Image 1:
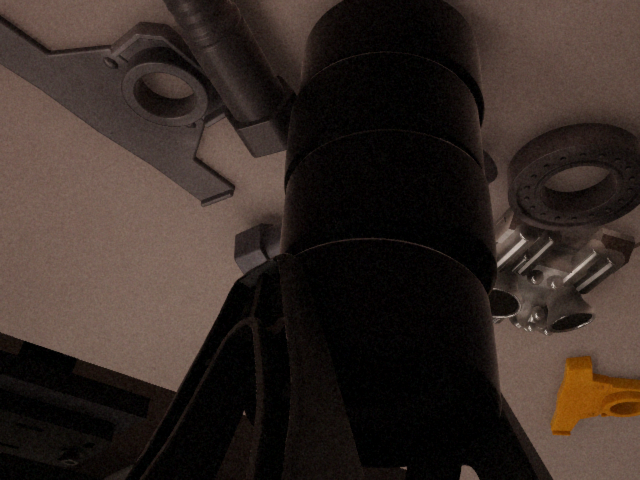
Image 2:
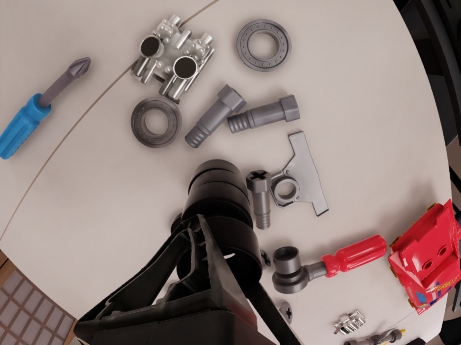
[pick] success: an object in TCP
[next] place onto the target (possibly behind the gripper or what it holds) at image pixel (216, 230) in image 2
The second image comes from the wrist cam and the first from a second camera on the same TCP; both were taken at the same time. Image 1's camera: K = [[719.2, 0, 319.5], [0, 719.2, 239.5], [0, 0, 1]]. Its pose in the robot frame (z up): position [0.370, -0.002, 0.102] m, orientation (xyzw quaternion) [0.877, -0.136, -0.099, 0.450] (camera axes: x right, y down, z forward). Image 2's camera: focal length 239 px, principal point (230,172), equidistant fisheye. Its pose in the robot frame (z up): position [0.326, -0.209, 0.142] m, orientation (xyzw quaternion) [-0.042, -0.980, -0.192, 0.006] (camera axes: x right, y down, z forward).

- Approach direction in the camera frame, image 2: [-0.03, -0.38, 0.93]
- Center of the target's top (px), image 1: (386,286)
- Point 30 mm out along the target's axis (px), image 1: (387,427)
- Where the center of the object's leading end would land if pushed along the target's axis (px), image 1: (372,275)
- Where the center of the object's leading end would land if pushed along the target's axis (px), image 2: (220,237)
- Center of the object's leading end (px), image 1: (371,307)
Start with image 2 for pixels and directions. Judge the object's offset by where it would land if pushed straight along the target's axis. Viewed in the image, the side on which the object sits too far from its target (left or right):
Right
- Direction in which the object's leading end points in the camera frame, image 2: [-0.02, -0.45, 0.89]
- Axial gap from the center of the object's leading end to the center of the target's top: 7.4 mm
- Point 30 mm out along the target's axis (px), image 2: (215,265)
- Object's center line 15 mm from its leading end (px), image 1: (370,375)
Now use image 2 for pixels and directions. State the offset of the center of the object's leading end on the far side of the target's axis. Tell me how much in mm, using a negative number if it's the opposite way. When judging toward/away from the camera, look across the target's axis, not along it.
4.7
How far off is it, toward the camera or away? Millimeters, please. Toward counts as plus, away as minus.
-4.7 mm
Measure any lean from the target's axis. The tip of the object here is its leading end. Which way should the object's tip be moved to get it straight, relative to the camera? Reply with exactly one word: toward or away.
away
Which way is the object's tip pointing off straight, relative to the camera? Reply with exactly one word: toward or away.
toward
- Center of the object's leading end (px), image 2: (220,244)
